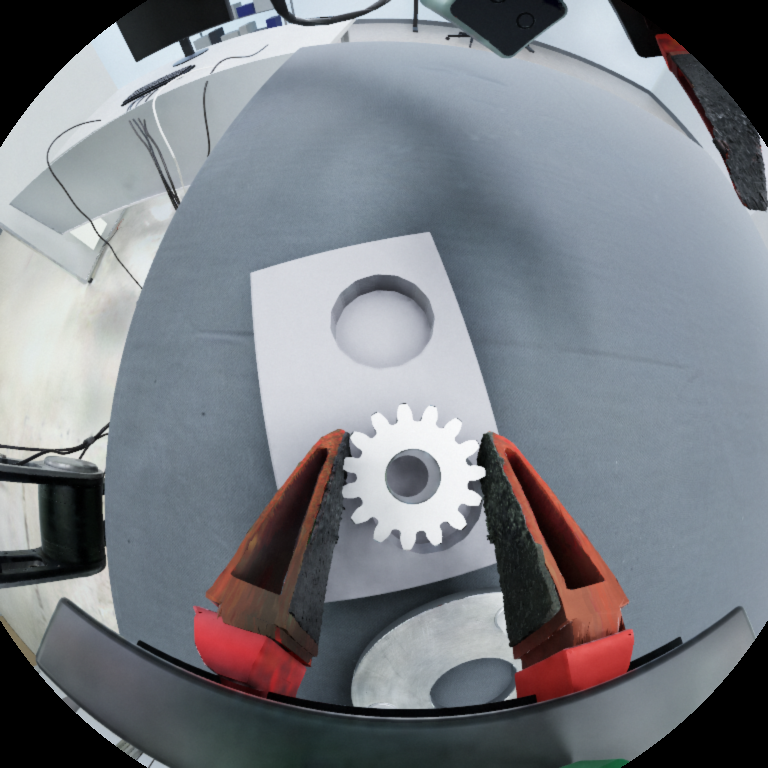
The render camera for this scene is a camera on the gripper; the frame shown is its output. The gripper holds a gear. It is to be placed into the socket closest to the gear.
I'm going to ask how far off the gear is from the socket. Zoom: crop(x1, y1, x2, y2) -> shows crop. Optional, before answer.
crop(260, 330, 540, 610)
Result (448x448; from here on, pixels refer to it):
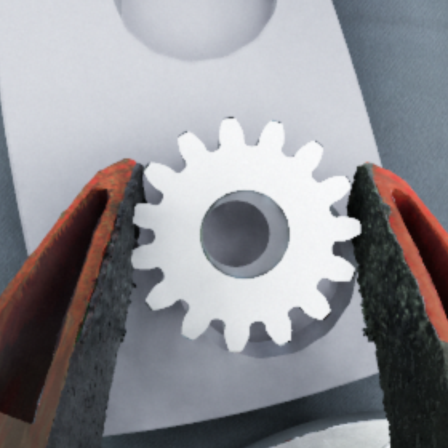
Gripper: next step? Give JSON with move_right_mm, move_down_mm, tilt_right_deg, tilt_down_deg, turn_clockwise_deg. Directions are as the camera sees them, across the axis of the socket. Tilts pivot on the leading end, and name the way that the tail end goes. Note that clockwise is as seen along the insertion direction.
{"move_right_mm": 8.7, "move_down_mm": 10.3, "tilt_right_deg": 0, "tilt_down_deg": 4, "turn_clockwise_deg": 0}
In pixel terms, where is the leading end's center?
[236, 233]
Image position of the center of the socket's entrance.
[268, 270]
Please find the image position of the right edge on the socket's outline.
[358, 266]
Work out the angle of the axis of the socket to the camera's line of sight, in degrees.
11
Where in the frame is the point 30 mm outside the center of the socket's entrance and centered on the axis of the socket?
[288, 292]
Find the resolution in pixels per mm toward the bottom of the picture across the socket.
3.9
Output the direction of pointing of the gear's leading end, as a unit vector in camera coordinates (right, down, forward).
[0.01, 0.29, 0.96]
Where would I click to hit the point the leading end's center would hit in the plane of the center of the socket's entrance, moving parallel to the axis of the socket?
[233, 230]
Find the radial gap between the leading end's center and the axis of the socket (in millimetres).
14
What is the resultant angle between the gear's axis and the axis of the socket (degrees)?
4
